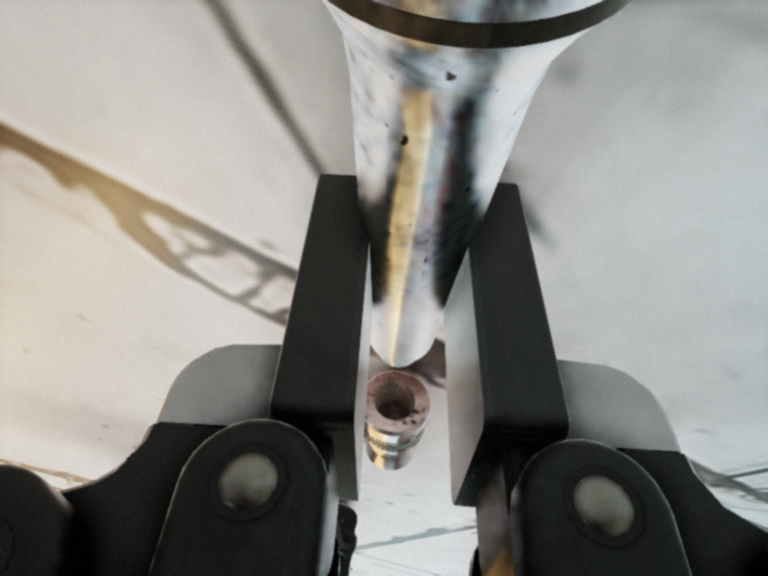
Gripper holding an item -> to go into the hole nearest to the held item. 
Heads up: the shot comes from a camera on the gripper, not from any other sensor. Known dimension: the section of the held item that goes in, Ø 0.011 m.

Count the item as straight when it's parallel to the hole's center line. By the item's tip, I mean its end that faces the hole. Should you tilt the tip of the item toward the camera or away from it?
toward

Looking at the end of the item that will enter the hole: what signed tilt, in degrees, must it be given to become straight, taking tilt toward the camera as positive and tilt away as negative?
17°

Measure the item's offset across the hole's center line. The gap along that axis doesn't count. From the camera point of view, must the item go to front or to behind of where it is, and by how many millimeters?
To behind, 1 mm

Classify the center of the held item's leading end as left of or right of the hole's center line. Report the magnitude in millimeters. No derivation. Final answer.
0 mm
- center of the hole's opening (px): (394, 400)
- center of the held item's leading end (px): (398, 345)
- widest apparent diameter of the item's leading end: 44 px
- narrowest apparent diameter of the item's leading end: 42 px
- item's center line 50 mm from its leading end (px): (411, 264)
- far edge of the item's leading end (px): (400, 324)
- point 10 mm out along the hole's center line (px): (396, 385)

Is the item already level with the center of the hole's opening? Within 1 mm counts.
no
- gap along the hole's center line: 35 mm
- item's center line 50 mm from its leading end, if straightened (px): (412, 192)
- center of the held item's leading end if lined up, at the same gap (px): (400, 340)
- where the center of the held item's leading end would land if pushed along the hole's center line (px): (393, 405)
